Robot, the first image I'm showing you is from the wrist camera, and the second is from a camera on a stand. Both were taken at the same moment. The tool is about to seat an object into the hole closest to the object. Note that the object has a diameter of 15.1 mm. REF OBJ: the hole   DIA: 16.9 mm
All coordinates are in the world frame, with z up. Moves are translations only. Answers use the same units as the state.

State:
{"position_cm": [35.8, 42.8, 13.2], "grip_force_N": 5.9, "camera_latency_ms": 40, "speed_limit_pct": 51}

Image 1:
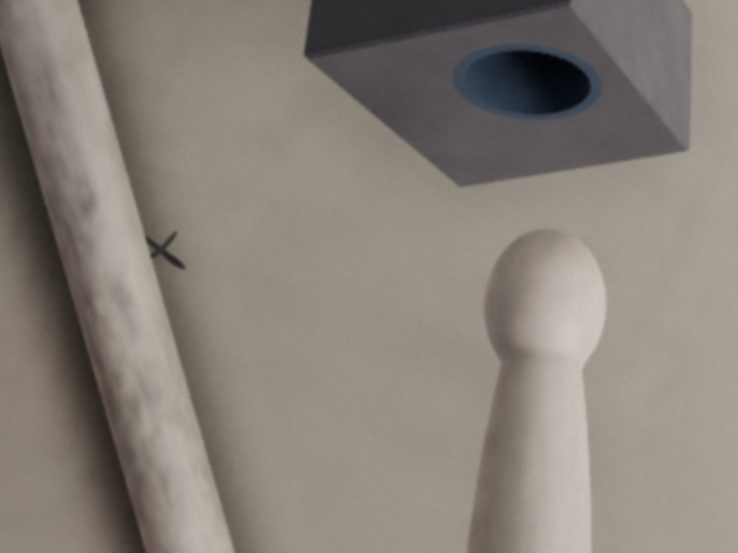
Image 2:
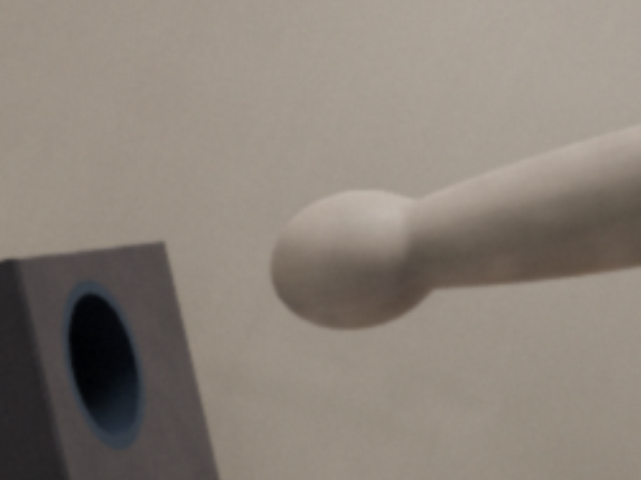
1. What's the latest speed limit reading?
51%
